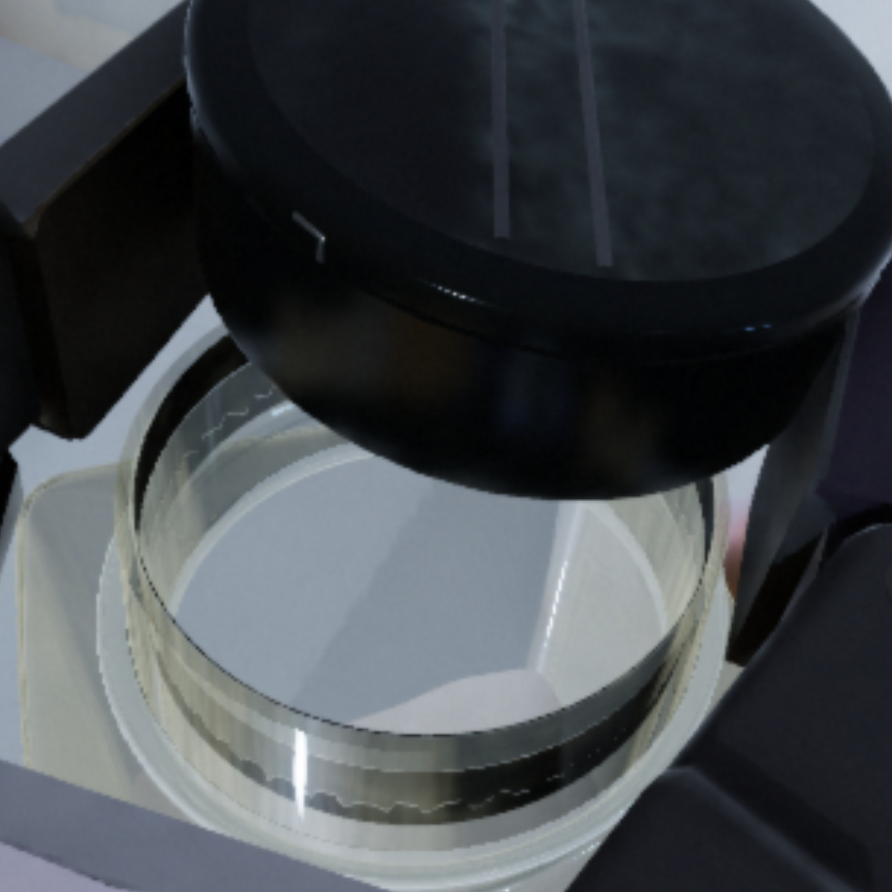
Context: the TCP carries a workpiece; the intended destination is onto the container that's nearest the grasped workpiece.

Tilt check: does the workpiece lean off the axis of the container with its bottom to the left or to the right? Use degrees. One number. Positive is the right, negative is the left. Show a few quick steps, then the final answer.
Bottom at [536, 246]
10 mm back along its center line: [558, 156]
If it were straight, that would be at [550, 153]
The difference has a component of 7.9 px to the right
At about 12.46 px/mm, that's 7.9 / 12.46 = 0.6 mm
Its back end leans asin(0.6 / 10) = 3° that way, so its bottom points to the left
So: -3
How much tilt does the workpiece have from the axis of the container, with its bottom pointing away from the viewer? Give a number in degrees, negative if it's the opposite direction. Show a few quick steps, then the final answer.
Bottom at [536, 246]
10 mm back along its center line: [558, 156]
If it were straight, that would be at [550, 153]
The difference has a component of 1.6 px toward the viewer
At about 7.52 px/mm, that's 1.6 / 7.52 = 0.2 mm
Its back end leans asin(0.2 / 10) = 1° that way, so its bottom points away from the viewer
So: +1
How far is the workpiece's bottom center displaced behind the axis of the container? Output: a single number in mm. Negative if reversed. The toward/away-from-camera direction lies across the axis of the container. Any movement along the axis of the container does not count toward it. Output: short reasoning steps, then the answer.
Bottom at [536, 246], container at [442, 469]
Gap along the axis ≈ 8.9 mm
Pushed straight on, it lands at [525, 317]
Its miss has a component of 160.2 px away from the viewer
Scale that way ≈ 8.55 px/mm
Offset = 160.2 / 8.55 = 18.7 mm
So: +18.7
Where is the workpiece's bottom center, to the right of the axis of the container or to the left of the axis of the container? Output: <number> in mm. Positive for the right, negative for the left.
+5.5
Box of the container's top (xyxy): [114, 266, 731, 753]
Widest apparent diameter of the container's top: 619 px
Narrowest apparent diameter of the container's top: 486 px
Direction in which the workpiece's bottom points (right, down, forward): [-0.27, 0.62, 0.74]
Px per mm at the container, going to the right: 12.5
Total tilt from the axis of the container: 4°
